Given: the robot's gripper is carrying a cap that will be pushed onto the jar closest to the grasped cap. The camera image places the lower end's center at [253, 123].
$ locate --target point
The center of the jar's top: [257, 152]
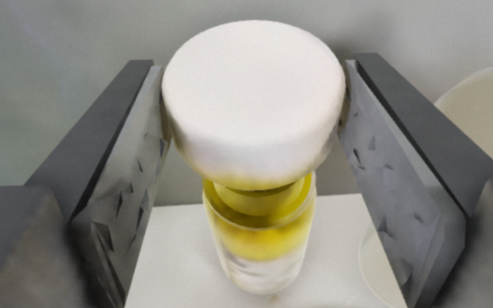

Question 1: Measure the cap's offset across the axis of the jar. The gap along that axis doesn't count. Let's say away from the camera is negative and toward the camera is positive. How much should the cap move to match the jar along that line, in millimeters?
-9 mm
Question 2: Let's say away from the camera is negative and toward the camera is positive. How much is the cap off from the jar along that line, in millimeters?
+9 mm
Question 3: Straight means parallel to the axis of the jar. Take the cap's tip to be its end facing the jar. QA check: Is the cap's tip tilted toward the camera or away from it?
The tip is tilted 2.3° toward the camera.
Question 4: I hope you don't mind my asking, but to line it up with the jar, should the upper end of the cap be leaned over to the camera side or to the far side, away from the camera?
Camera side
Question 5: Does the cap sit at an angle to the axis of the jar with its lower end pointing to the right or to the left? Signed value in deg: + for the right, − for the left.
-1.2
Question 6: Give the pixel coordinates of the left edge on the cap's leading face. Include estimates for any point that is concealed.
[173, 126]
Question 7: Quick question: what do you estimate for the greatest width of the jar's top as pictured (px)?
99 px
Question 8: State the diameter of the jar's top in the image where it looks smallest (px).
82 px
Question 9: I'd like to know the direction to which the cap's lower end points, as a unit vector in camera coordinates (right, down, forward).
[0.04, 0.66, 0.75]
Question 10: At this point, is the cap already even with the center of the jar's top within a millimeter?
no
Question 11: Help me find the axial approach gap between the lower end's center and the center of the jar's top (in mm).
24 mm
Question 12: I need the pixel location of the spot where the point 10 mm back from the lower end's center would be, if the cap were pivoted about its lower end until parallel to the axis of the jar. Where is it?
[251, 88]
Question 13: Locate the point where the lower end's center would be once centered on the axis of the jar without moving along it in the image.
[254, 89]
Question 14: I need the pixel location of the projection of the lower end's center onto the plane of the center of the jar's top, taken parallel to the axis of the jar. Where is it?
[256, 183]
